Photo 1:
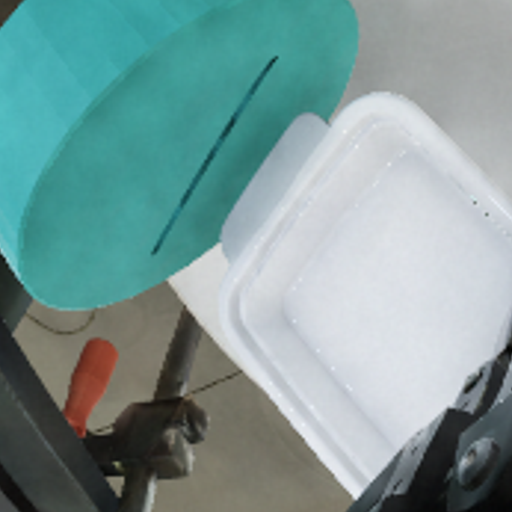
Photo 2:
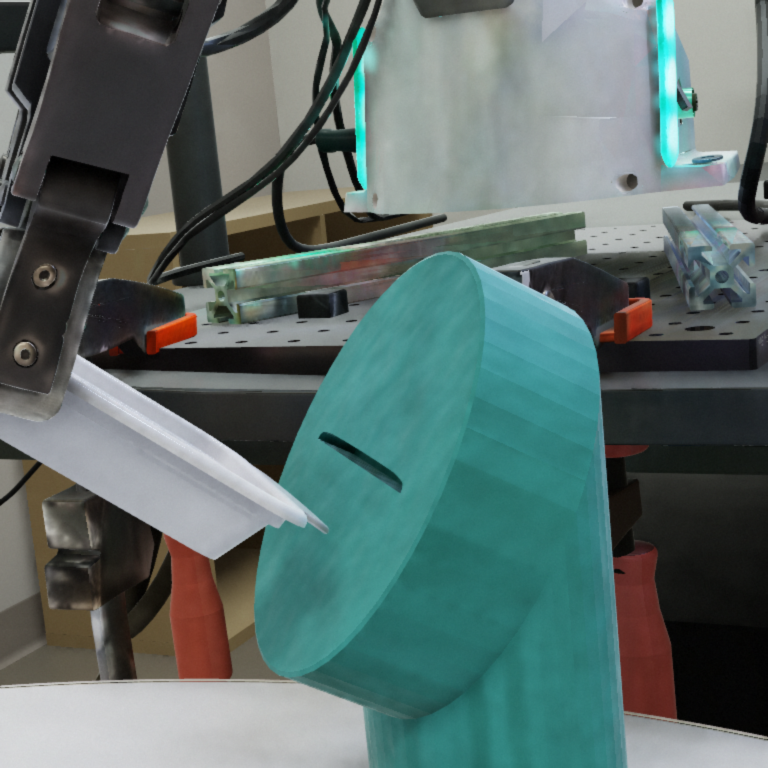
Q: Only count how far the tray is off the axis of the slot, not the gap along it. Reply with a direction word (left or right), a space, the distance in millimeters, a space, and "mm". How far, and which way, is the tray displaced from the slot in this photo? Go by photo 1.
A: right 9.6 mm

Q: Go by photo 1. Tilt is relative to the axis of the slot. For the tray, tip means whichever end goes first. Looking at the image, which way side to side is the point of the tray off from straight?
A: Right

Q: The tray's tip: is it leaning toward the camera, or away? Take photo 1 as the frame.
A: away

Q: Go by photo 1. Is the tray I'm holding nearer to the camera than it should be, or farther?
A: It's farther than it should be.

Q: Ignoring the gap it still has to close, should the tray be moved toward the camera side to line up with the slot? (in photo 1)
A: Yes

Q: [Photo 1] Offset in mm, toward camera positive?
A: -16.4 mm
